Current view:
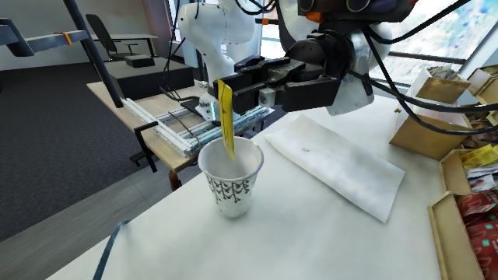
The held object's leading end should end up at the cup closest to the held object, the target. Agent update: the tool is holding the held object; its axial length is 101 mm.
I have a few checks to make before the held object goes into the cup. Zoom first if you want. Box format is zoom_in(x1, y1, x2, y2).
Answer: zoom_in(150, 80, 280, 210)
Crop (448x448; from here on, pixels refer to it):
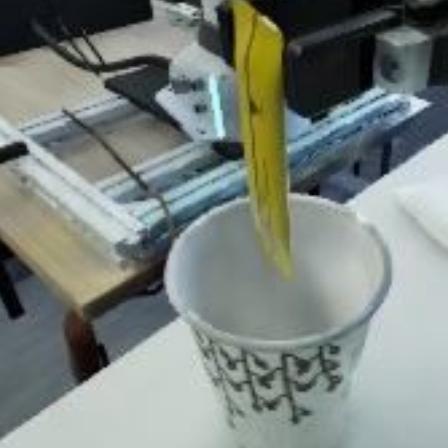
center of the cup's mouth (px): [281, 258]
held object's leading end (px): [273, 262]
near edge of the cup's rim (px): [284, 340]
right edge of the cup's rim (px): [382, 254]
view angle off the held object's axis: 44°
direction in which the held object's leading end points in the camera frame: [-0.02, 0.77, 0.64]
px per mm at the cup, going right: 2.5
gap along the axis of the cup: 0.8 mm
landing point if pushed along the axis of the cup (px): [273, 263]
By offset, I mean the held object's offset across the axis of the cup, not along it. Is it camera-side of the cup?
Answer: Yes.
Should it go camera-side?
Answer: No.
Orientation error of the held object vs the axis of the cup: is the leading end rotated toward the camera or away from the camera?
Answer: away
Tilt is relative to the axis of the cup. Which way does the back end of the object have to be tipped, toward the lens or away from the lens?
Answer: Away from the lens
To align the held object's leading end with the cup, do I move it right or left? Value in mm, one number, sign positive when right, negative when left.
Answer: +3.2
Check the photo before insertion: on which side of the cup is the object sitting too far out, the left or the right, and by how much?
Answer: The left, 3.2 mm
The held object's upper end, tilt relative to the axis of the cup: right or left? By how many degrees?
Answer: left, 2°
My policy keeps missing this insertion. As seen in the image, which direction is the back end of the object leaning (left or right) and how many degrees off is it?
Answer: Left, 2 degrees
